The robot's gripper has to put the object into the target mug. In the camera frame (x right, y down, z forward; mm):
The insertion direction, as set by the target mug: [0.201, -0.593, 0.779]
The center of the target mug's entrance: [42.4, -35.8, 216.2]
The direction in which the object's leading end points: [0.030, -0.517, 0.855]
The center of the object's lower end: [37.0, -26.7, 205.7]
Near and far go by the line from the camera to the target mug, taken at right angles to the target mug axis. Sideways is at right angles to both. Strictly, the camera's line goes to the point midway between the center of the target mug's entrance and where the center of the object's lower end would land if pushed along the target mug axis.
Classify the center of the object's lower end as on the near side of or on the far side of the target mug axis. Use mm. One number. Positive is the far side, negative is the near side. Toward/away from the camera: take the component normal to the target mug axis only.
+0.8
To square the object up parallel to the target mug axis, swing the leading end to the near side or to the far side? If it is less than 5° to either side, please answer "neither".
near side
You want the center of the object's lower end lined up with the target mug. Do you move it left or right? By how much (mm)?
2.5 mm right
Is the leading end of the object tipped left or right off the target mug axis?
left
